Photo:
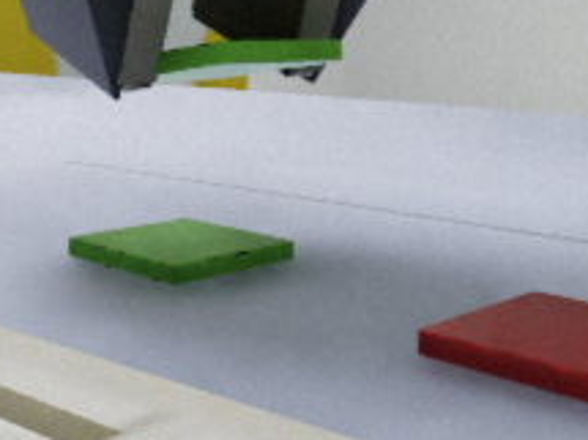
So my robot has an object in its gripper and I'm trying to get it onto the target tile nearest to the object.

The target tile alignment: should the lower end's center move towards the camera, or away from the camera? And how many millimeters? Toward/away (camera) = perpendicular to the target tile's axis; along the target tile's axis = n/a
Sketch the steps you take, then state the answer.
Lower end at (218, 72), target tile at (180, 238)
Gap along the axis ≈ 26.9 mm
Pushed straight on, it lands at (217, 257)
Its miss has a component of 18.4 px towards the camera
Scale that way ≈ 1.44 px/mm
Offset = 18.4 / 1.44 = 12.8 mm
So: 12.8 mm away

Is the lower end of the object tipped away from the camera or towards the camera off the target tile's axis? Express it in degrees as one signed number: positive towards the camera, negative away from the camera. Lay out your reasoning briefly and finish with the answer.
If it were straight, the object would be seen about 87° from end-on
It's seen about 93° from end-on
Its top leans 93 - 87 = 6° away from the camera, so its lower end points towards the camera
So: 6

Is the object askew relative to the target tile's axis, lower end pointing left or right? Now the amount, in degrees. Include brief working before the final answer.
Lower end at (218, 72)
10 mm back along its center line: (211, 3)
If it were straight, that would be at (218, 2)
The difference has a component of 6.9 px left
At about 7.03 px/mm, that's 6.9 / 7.03 = 1.0 mm
Its top leans asin(1.0 / 10) = 6° that way, so its lower end points right
So: 6 degrees right

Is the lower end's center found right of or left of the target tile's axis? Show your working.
Lower end at (218, 72), target tile at (180, 238)
Gap along the axis ≈ 26.9 mm
Pushed straight on, it lands at (217, 257)
Its miss has a component of 37.0 px right
Scale that way ≈ 6.62 px/mm
Offset = 37.0 / 6.62 = 5.6 mm
So: right

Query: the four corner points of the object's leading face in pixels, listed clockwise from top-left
(91, 85), (221, 64), (345, 60), (215, 79)

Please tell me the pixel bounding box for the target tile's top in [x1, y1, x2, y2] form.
[64, 216, 298, 266]

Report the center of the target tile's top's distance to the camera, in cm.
16.9 cm

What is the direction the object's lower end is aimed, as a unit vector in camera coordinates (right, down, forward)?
[0.10, 1.00, -0.02]

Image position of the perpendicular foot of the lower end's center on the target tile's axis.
(180, 68)
